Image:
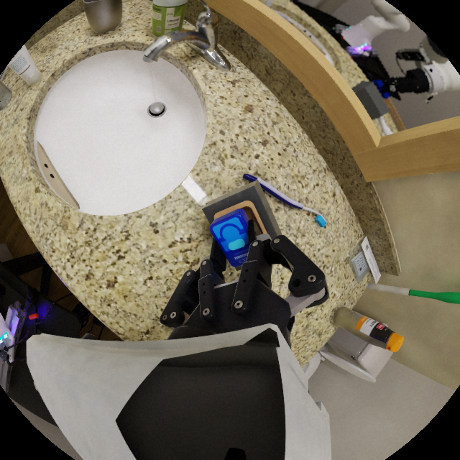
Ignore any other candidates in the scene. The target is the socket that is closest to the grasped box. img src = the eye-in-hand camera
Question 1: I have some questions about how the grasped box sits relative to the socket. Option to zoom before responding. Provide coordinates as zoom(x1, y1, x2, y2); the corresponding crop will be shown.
zoom(190, 140, 320, 270)
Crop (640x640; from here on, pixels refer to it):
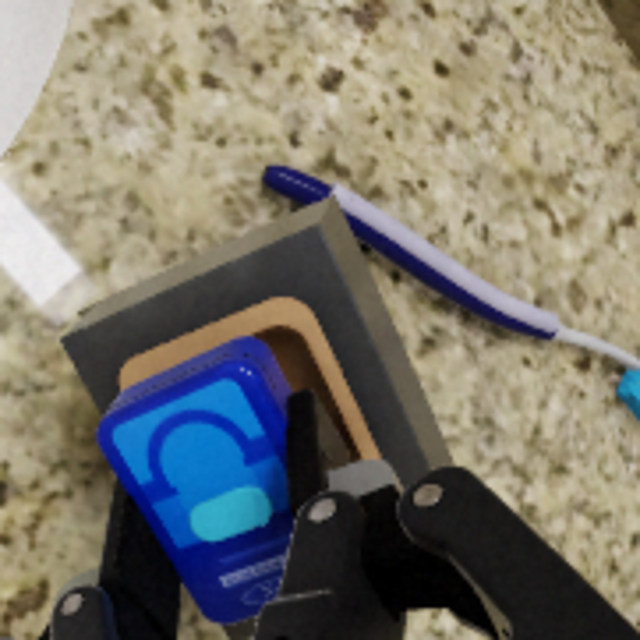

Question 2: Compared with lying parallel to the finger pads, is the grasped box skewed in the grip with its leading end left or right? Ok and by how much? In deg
Right, 2.2°

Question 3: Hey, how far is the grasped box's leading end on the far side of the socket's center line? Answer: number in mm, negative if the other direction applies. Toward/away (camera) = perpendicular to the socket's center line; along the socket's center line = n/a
-5.1

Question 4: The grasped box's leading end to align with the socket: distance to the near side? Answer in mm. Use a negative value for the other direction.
-5.1

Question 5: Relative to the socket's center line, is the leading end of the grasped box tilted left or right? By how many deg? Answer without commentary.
Left, 2.6°
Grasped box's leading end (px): [240, 466]
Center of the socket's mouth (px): [267, 460]
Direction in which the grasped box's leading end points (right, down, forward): [0.19, -0.43, 0.88]
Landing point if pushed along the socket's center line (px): [255, 435]
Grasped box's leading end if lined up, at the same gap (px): [254, 493]
